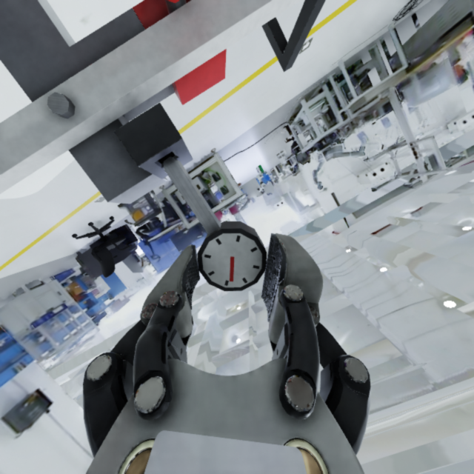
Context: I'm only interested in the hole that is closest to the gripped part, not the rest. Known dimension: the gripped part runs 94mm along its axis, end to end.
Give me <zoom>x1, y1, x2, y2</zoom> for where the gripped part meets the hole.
<zoom>130, 120, 230, 220</zoom>
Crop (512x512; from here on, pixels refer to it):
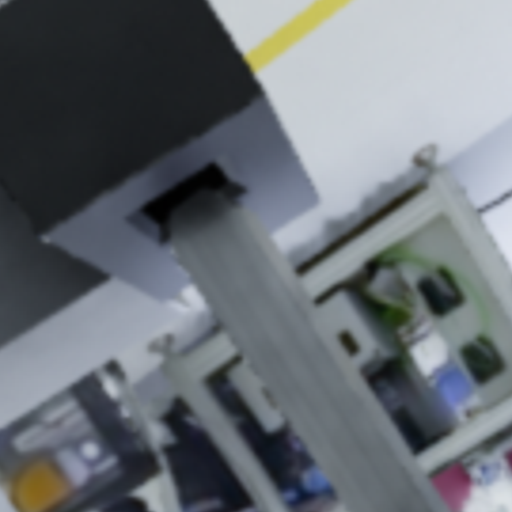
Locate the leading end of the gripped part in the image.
(194, 200)
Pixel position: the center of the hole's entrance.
(190, 202)
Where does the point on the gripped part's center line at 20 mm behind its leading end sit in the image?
(296, 354)
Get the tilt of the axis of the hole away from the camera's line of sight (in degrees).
71
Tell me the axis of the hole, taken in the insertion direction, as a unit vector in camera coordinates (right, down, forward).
[-0.53, -0.83, -0.18]
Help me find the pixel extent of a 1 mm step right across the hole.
8.5
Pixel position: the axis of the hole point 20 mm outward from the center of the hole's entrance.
(287, 351)
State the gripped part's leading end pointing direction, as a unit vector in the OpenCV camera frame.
[-0.52, -0.81, -0.26]
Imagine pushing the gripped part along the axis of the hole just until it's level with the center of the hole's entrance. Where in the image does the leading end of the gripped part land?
(187, 190)
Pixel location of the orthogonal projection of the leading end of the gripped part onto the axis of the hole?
(197, 212)
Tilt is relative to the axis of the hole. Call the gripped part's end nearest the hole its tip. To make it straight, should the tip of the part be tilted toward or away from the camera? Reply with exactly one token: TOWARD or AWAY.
AWAY
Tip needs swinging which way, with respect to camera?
Away from the camera.
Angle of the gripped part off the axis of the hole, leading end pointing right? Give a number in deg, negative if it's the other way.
-1
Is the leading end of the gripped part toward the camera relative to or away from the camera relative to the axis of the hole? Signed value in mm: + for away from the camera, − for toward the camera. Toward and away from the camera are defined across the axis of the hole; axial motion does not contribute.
-3.7
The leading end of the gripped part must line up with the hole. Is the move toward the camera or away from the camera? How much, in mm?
3.7 mm away
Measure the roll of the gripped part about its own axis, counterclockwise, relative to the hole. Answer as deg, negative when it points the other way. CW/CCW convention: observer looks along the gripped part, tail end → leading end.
+9
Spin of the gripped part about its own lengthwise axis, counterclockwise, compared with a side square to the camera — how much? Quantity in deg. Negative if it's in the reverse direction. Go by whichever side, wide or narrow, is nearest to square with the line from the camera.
+14
